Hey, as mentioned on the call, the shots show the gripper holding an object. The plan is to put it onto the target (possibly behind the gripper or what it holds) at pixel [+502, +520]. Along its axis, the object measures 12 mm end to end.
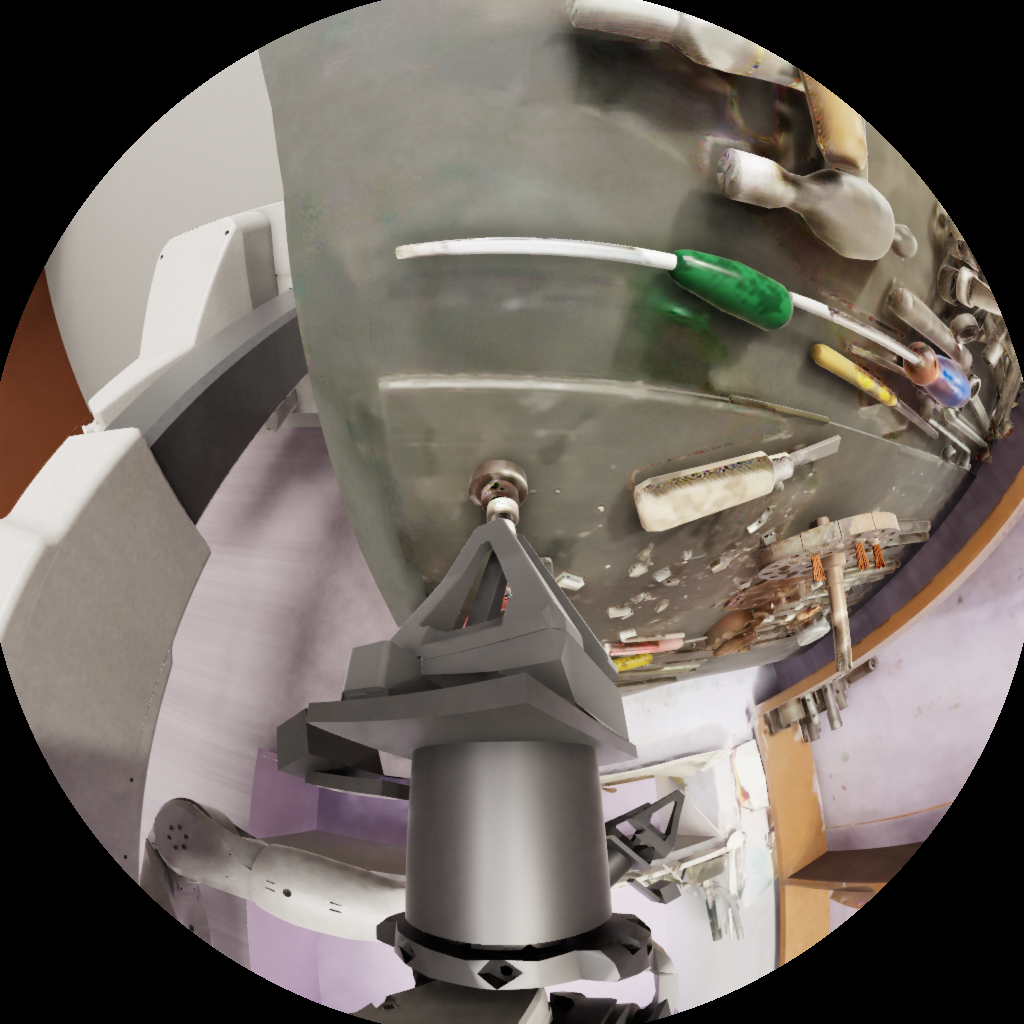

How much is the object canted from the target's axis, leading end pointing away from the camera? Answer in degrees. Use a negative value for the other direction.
7
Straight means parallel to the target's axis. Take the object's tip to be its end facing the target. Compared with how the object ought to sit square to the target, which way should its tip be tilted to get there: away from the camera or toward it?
Toward it
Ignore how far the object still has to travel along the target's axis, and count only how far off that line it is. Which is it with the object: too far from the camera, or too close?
Too close to the camera, 2.9 mm.
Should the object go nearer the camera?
No
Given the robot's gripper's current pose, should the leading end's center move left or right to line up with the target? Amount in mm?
0.0 mm
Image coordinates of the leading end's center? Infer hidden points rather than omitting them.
(502, 526)
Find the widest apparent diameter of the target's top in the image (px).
32 px
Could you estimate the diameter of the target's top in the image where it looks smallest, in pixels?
22 px
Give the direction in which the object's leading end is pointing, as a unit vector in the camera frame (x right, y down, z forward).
[-0.08, -0.64, 0.76]
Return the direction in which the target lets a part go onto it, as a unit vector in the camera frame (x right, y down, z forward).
[-0.03, -0.73, 0.68]
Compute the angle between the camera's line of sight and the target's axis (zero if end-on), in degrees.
48°
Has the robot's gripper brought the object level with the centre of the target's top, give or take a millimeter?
no
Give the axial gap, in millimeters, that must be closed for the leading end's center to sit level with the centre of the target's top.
6.4 mm
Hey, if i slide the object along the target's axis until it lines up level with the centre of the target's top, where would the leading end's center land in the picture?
(502, 516)
